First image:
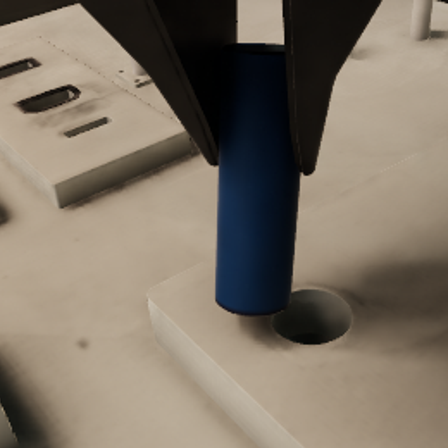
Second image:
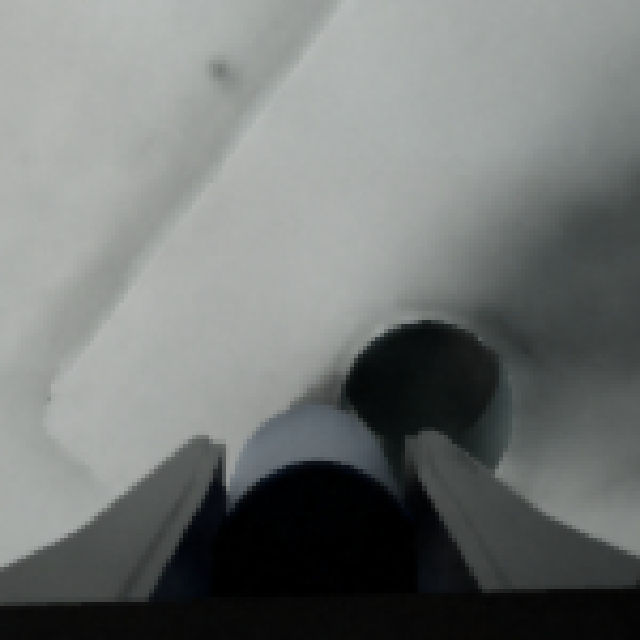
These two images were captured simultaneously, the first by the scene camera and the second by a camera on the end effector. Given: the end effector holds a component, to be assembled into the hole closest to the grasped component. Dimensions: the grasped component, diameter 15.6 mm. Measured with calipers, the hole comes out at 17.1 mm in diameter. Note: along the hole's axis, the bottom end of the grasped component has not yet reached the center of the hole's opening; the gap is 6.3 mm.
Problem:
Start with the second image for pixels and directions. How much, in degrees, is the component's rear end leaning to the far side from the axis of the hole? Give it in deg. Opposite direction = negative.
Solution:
-17
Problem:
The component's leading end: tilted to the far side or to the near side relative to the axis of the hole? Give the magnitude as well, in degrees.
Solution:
Far side, 17°
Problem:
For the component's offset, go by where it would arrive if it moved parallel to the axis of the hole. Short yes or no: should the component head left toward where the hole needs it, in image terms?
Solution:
No
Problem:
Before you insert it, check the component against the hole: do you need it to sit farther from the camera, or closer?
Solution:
Closer
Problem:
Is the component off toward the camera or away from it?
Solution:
away
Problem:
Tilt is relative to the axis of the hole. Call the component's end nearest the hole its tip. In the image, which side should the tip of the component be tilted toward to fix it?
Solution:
Right
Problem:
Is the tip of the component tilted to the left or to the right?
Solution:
The tip is tilted to the left.
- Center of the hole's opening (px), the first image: [310, 315]
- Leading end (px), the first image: [252, 301]
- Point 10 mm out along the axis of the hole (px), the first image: [311, 279]
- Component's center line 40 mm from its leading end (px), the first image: [263, 100]
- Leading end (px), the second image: [311, 497]
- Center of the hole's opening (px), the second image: [426, 414]
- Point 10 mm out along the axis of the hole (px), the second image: [431, 458]
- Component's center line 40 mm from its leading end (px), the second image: [315, 567]
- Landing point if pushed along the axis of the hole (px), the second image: [312, 467]
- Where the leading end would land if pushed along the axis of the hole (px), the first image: [253, 323]
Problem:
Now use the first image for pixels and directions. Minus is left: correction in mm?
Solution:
12.1 mm
